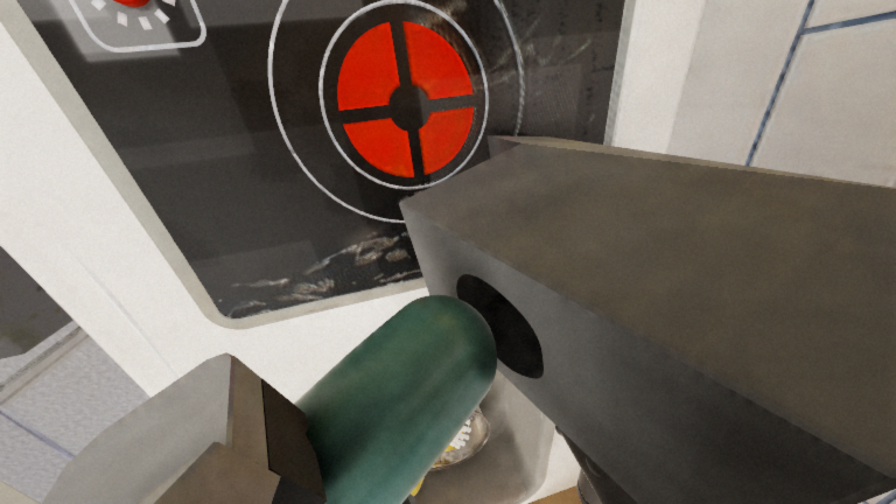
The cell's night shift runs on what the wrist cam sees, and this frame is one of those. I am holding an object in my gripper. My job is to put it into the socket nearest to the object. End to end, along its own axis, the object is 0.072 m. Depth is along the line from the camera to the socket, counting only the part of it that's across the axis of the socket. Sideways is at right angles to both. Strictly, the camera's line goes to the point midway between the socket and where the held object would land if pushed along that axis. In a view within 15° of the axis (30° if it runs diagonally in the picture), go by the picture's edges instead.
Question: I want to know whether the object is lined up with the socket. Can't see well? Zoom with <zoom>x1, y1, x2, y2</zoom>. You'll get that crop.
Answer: <zoom>200, 64, 640, 504</zoom>
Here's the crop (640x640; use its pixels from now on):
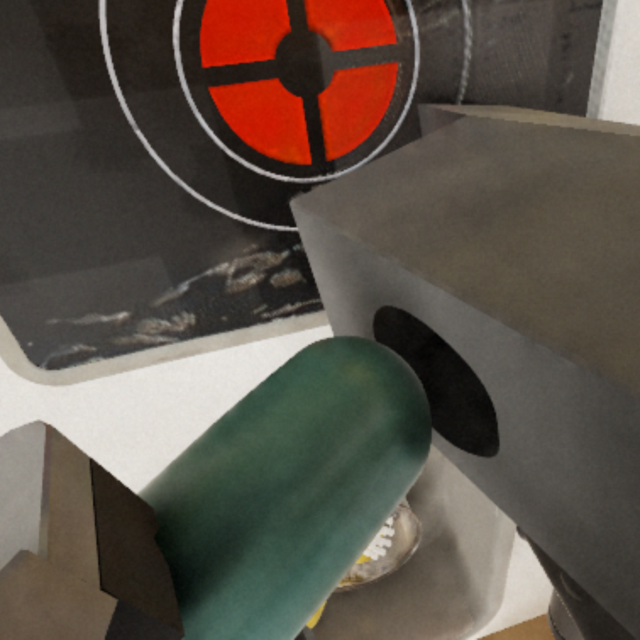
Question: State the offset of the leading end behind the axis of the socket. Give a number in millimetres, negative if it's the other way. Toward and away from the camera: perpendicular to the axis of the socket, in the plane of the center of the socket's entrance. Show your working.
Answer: Leading end at (401, 364), socket at (429, 383)
Gap along the axis ≈ 1.1 mm
Pushed straight in, it lands at (406, 359)
Its miss has a component of 3.9 px away from the viewer
Scale that way ≈ 2.51 px/mm
Offset = 3.9 / 2.51 = 1.6 mm
So: +1.6
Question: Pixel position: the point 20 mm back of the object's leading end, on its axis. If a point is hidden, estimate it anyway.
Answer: (300, 469)
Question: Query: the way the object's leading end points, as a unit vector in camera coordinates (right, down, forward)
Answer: [0.69, -0.59, 0.41]
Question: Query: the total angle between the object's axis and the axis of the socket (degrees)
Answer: 8
